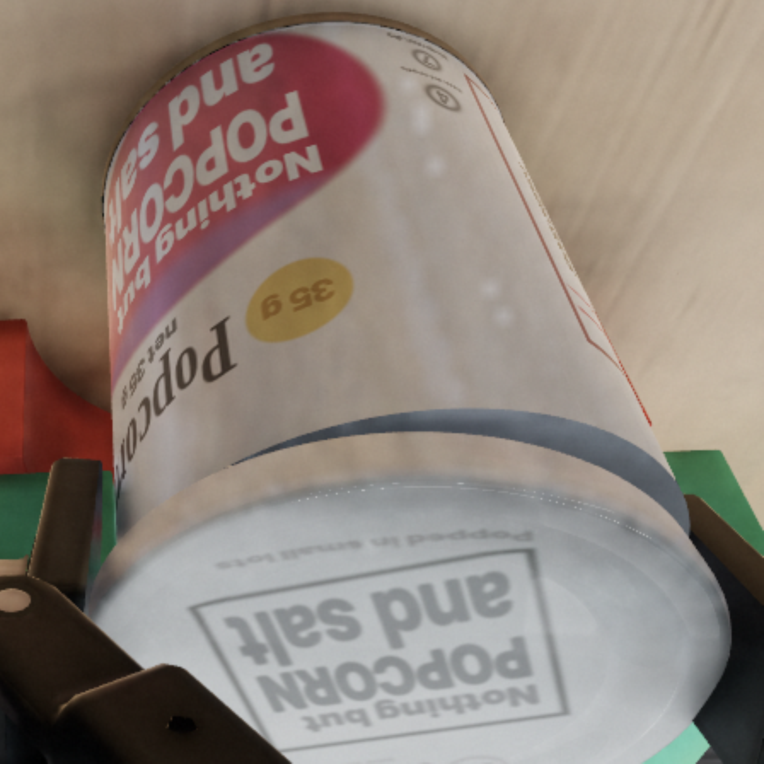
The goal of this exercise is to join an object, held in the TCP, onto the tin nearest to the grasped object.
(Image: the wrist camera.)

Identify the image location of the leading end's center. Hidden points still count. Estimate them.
(382, 637)
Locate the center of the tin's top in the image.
(396, 591)
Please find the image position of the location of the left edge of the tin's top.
(128, 641)
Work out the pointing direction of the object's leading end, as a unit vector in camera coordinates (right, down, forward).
[0.06, -0.67, 0.74]
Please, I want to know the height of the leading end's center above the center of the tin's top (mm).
6.0
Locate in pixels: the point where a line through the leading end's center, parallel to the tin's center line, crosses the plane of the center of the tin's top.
(373, 598)
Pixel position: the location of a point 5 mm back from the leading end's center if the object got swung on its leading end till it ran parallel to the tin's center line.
(390, 673)
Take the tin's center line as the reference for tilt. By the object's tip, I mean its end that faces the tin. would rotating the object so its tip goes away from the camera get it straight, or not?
no
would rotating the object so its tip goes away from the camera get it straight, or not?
no
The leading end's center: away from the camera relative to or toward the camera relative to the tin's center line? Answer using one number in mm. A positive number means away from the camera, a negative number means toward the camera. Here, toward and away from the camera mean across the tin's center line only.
0.6
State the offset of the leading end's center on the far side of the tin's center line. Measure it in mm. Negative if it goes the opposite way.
0.6
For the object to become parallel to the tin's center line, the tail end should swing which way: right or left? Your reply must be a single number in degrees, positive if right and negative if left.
4
